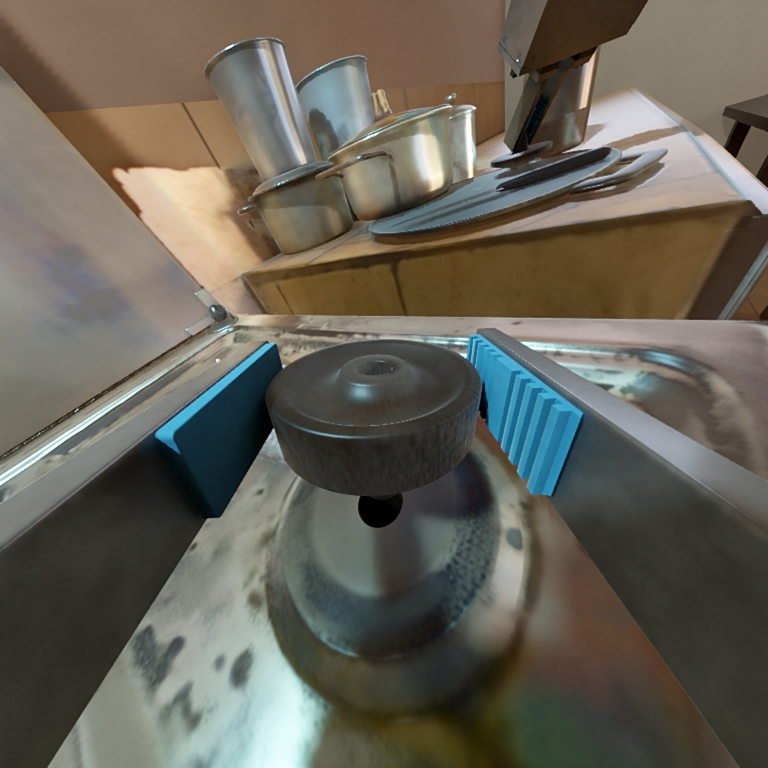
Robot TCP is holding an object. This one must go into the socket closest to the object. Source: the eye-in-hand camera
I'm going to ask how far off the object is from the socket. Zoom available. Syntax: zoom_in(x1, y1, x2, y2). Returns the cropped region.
zoom_in(260, 330, 510, 580)
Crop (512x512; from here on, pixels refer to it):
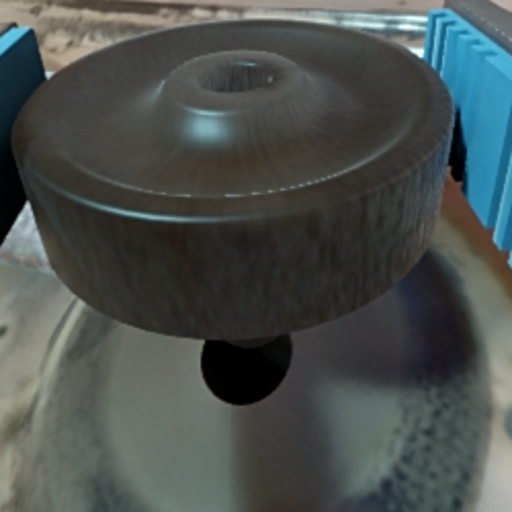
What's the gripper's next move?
Swing the object's top 13° to the left and 13° toward the bottom of the picture, pivoting on its lower end. Move the object 5.5 mm to the left. Then guide it straight in.
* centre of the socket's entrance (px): (245, 352)
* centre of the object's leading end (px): (250, 318)
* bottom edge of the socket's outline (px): (245, 405)
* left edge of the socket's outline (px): (200, 358)
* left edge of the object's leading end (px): (214, 317)
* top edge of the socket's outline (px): (246, 306)
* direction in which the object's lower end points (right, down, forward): [0.05, 0.88, 0.47]
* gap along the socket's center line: 14.3 mm
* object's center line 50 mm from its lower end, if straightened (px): (146, 154)
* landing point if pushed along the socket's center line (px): (269, 348)
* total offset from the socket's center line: 5.5 mm
